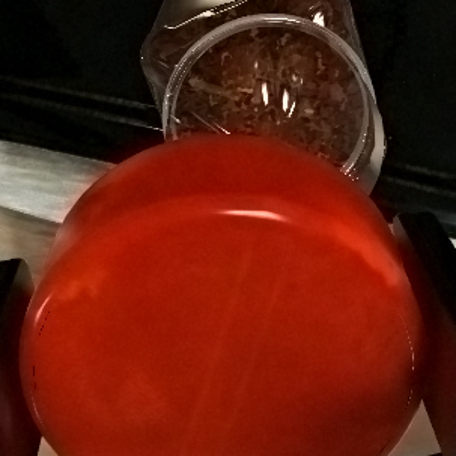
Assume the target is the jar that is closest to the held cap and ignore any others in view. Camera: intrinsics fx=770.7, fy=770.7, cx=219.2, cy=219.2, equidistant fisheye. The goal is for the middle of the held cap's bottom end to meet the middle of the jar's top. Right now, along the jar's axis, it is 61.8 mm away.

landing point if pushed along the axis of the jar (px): [223, 156]

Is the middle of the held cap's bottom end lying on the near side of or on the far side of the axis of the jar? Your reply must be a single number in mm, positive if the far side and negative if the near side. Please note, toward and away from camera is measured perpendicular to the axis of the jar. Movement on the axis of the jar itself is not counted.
0.5

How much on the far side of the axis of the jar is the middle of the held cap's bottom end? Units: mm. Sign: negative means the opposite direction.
0.5

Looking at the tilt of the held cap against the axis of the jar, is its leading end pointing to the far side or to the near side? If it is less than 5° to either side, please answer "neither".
neither

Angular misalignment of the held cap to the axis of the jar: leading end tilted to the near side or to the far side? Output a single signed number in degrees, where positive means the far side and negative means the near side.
1
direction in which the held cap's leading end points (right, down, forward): [0.01, -0.44, 0.90]
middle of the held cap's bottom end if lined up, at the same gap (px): [297, 296]
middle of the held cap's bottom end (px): [222, 304]
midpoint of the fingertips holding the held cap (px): [216, 278]
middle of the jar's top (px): [274, 150]
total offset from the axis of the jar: 11.7 mm
